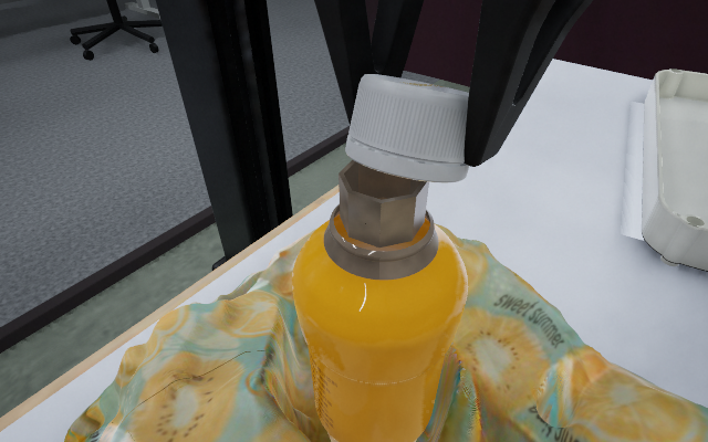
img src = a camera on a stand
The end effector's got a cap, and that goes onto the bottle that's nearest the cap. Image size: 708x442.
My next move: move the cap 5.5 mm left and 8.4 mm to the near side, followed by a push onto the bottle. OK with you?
No. That move goes the wrong way. Swing the cap's top 9° left and 19° to the near side, pivoting on its leading end. Move the cap 5.5 mm left and 8.4 mm to the far side. Then slide it straight on.
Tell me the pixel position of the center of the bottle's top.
[383, 175]
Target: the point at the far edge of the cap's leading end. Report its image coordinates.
[401, 149]
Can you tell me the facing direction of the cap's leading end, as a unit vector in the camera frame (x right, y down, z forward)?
[-0.18, 0.91, 0.37]
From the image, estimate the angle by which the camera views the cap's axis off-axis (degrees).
77°
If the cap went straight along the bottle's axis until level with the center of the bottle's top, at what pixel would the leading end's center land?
[402, 193]
